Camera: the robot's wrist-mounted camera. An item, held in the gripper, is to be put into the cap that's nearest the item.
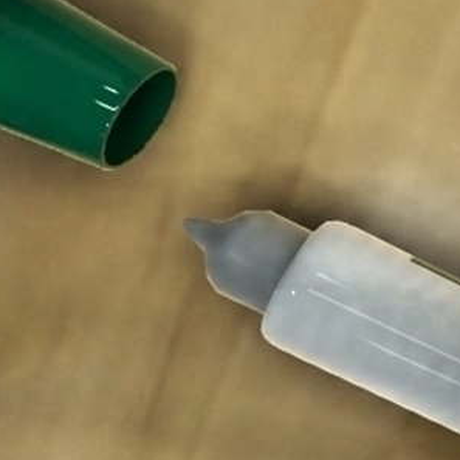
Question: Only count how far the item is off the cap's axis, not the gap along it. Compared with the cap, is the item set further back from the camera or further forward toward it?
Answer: Further back
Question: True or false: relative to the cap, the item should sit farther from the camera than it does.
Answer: False
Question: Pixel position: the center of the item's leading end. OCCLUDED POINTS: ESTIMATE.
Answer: (184, 222)
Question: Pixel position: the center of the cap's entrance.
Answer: (141, 117)
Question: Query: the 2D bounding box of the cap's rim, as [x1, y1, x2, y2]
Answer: [103, 70, 175, 166]
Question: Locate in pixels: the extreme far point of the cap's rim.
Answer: (157, 128)
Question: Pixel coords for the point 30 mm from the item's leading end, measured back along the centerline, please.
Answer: (401, 326)
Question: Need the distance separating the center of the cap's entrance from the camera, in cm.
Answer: 13.0 cm
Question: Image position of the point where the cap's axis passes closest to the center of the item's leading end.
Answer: (220, 156)
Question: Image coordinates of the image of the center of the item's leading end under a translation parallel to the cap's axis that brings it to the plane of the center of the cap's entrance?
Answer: (105, 184)
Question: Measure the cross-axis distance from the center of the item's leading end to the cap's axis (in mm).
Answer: 9.4 mm
